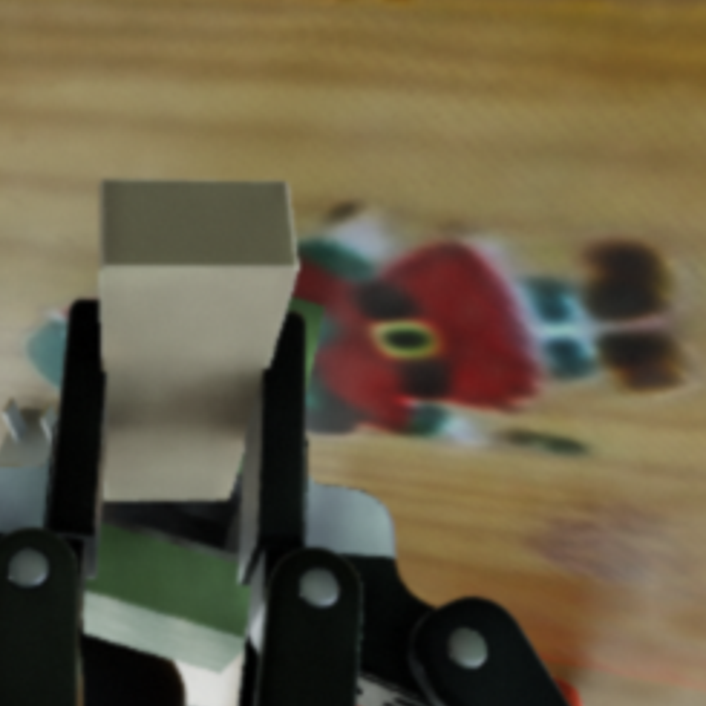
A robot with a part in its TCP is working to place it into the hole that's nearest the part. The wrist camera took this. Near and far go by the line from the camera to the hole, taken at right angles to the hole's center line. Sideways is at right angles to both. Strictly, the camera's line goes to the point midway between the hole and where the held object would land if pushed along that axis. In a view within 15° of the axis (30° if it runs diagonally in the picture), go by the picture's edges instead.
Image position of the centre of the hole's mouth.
[186, 501]
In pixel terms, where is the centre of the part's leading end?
[165, 468]
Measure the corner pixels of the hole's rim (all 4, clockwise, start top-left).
[135, 449], [254, 485], [238, 555], [114, 517]
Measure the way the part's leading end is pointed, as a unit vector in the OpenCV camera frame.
[-0.06, 0.45, 0.89]
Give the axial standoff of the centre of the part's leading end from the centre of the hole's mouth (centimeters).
0.9
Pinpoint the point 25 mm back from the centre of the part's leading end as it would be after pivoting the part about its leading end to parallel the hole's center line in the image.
[188, 409]
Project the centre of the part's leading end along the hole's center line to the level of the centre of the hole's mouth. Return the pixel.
[158, 486]
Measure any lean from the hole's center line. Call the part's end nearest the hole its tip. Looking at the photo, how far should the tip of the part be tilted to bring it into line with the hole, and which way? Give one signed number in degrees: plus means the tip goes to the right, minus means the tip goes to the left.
-6°
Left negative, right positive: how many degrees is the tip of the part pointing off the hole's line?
6°
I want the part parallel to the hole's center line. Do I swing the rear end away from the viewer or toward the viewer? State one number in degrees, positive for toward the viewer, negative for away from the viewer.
-2
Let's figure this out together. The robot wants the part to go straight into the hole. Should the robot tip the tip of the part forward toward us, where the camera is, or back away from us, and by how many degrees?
Forward toward us, 2 degrees.
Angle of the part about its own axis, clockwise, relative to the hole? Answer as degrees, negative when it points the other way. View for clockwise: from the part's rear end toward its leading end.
-17
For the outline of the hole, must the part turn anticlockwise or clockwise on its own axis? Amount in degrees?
17° clockwise
